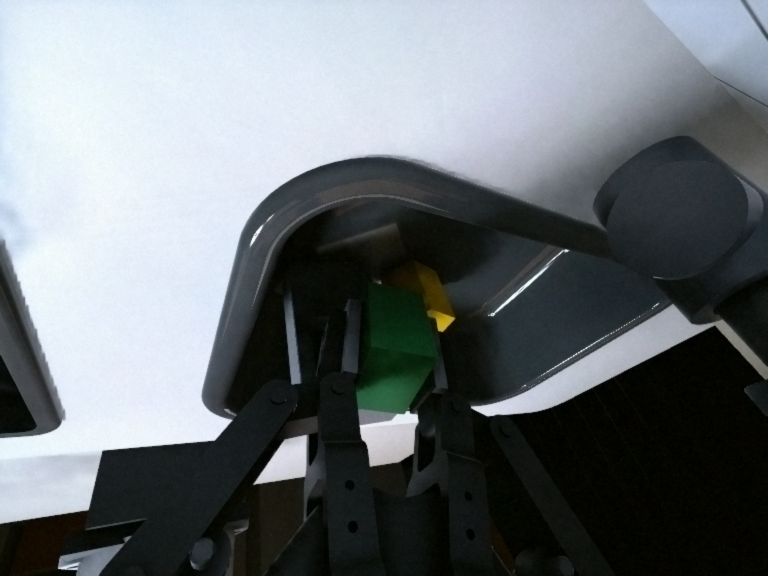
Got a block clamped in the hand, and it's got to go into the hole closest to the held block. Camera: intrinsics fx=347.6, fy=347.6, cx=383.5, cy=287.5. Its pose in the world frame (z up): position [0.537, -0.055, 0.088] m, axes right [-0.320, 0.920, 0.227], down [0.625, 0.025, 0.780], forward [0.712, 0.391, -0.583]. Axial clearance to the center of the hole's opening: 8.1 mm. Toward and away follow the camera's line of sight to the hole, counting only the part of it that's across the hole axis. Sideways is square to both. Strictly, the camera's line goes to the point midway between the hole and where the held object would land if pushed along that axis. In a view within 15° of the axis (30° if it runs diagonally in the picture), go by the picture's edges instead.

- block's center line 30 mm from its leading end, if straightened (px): (395, 340)
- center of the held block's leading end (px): (372, 374)
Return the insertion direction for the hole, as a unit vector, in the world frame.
[1.00, 0.00, 0.00]
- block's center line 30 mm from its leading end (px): (394, 327)
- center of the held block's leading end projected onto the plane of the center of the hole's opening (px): (367, 381)
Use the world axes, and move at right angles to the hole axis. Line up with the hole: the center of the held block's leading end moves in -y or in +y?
-y
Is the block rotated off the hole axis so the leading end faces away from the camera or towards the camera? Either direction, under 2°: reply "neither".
towards
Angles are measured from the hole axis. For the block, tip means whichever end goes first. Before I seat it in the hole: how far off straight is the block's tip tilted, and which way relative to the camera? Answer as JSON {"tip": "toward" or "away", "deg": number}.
{"tip": "toward", "deg": 11}
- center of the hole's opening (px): (342, 350)
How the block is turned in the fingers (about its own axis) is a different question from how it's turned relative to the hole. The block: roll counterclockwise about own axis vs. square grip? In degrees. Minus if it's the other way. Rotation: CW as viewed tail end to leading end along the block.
+1
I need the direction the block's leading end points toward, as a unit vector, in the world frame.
[0.98, -0.05, 0.20]
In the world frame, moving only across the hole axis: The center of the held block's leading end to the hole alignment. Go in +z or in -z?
-z
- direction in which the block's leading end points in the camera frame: [-0.32, 0.77, 0.56]
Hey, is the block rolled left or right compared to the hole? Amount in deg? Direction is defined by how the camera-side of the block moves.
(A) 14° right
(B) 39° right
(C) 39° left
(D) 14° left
D
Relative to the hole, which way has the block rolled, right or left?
left
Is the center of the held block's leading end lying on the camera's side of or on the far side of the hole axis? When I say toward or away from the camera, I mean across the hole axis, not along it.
camera's side
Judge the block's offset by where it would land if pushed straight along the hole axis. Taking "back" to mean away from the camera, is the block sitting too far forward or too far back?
too far forward
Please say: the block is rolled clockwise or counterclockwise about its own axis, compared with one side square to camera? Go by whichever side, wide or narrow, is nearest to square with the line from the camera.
counterclockwise
